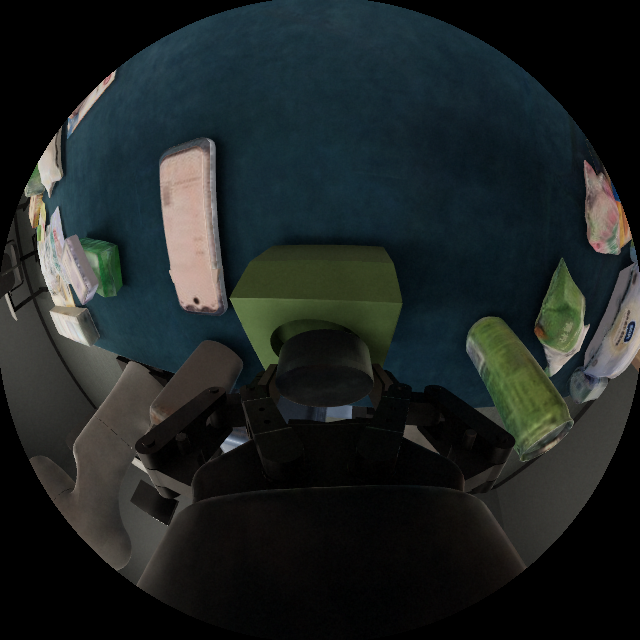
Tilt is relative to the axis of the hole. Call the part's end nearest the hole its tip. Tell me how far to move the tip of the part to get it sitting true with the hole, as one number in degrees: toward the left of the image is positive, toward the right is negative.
-5.9°

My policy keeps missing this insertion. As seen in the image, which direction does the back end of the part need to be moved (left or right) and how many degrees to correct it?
Left, 5.9 degrees

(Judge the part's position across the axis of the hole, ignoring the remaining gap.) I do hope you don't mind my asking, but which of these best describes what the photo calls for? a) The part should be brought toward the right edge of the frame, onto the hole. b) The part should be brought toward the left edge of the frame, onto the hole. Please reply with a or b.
b

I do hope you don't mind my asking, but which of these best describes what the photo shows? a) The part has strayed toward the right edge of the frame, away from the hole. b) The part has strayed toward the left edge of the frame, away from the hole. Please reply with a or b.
a

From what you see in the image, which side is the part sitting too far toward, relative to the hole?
The right

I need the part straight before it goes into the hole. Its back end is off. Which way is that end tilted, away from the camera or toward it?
Toward the camera.

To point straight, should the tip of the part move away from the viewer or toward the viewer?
toward

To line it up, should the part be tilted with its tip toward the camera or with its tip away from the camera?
Tilt it 3.0° with its tip toward the camera.
